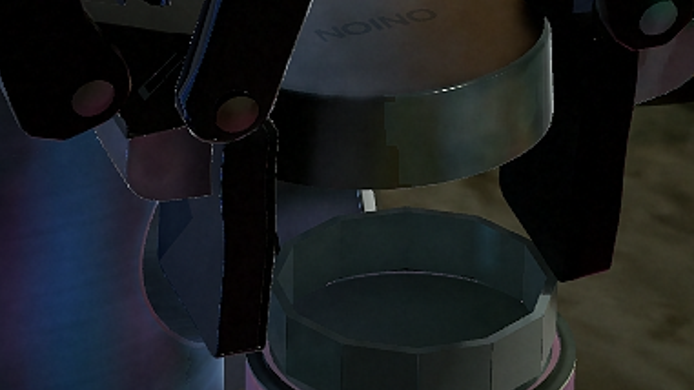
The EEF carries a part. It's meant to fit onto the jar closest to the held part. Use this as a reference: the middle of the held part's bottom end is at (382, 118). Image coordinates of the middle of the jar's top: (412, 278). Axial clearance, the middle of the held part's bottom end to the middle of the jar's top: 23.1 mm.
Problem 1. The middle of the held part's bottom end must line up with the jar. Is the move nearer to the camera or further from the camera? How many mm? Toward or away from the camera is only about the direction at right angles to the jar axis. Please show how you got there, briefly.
Bottom at (382, 118), jar at (412, 278)
Gap along the axis ≈ 23.1 mm
Pushed straight on, it lands at (379, 276)
Its miss has a component of 0.6 px further from the camera
Scale that way ≈ 3.91 px/mm
Offset = 0.6 / 3.91 = 0.2 mm
=> 0.2 mm nearer
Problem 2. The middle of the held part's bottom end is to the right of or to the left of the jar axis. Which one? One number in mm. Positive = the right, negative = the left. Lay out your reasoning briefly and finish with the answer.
Bottom at (382, 118), jar at (412, 278)
Gap along the axis ≈ 23.1 mm
Pushed straight on, it lands at (379, 276)
Its miss has a component of 33.4 px to the left
Scale that way ≈ 7.74 px/mm
Offset = 33.4 / 7.74 = 4.3 mm
=> -4.3
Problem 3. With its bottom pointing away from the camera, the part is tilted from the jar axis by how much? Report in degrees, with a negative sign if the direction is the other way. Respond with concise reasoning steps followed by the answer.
Bottom at (382, 118)
10 mm back along its center line: (378, 46)
If it were straight, that would be at (383, 48)
The difference has a component of 2.6 px further from the camera
At about 3.66 px/mm, that's 2.6 / 3.66 = 0.7 mm
Its rear end leans asin(0.7 / 10) = 4° that way, so its bottom points nearer to the camera
=> -4
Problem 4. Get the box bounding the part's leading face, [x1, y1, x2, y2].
[211, 50, 552, 191]
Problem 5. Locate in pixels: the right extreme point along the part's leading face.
(553, 112)
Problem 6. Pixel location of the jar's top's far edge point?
(413, 206)
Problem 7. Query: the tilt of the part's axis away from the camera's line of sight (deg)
66
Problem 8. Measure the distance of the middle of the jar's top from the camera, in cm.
57.7 cm
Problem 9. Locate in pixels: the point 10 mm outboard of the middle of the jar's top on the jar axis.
(414, 210)
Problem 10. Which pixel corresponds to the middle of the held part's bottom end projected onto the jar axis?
(416, 120)
